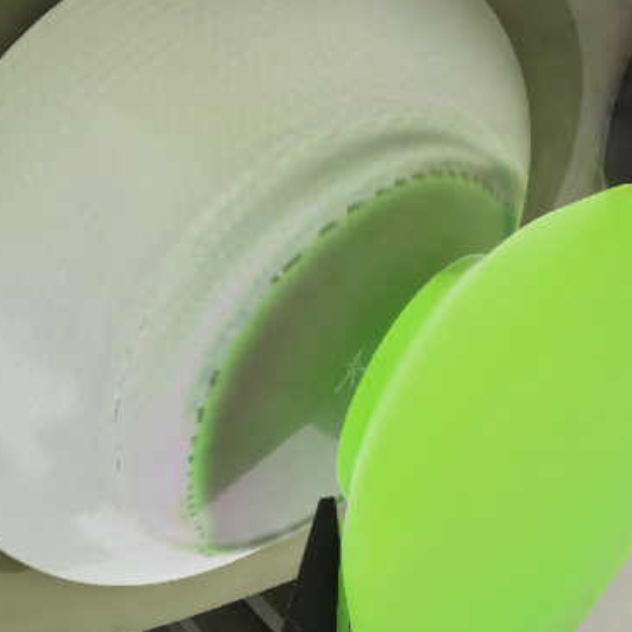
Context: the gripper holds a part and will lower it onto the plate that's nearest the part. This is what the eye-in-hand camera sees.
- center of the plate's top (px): [361, 372]
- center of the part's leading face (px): [431, 385]
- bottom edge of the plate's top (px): [213, 559]
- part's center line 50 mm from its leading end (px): [575, 468]
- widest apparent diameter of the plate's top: 536 px
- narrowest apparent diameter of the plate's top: 310 px
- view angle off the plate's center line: 61.5 deg
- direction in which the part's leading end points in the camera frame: [-0.78, -0.45, 0.44]
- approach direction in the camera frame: [-0.70, -0.56, 0.45]
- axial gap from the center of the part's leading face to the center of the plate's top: 12 mm
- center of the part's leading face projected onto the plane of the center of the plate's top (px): [402, 363]
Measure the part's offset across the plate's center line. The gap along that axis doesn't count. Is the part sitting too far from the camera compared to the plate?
Yes
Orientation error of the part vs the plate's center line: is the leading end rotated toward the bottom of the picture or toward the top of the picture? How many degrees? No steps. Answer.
down, 7.6 deg
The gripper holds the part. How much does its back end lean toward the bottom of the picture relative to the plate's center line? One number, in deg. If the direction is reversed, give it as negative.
-7.6
